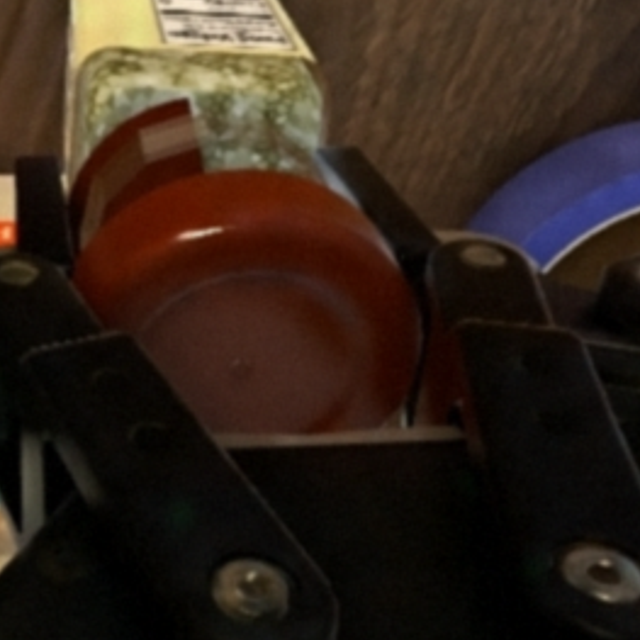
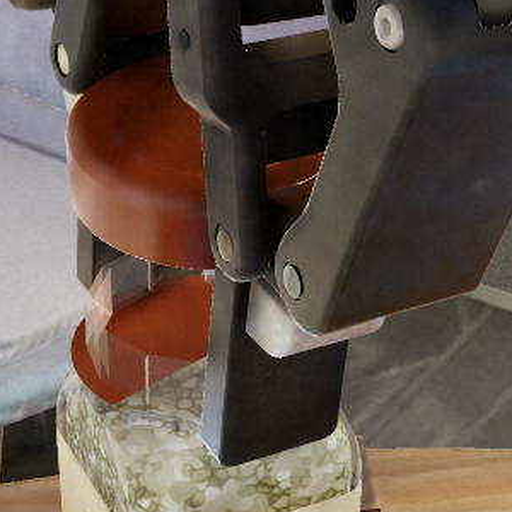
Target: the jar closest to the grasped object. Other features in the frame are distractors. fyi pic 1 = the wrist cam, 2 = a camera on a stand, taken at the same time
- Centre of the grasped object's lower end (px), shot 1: [224, 315]
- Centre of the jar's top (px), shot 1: [210, 253]
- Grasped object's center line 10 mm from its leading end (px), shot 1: [239, 362]
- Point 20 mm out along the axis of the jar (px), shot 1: [229, 328]
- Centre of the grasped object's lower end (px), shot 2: [214, 186]
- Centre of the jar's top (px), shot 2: [206, 297]
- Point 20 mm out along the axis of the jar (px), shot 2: [205, 191]
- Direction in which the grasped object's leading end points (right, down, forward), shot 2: [-0.07, 0.78, 0.62]
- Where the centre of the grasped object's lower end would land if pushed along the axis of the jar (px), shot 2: [214, 292]
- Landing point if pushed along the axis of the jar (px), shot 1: [205, 242]
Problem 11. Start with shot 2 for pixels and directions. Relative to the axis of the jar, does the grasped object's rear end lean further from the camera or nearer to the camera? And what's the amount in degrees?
Nearer, 4 degrees
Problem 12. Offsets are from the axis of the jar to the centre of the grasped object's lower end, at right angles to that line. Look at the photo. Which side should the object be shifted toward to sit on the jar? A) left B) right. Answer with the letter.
A
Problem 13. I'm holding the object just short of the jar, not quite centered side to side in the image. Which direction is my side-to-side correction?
Leftward.
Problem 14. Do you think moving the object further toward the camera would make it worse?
No
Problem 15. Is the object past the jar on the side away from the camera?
Yes
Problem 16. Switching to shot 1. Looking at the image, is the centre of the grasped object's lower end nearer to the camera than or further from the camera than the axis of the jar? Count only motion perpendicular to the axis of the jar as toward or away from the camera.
Nearer
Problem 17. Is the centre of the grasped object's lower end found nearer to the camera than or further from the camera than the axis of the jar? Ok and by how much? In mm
Nearer, 2.1 mm
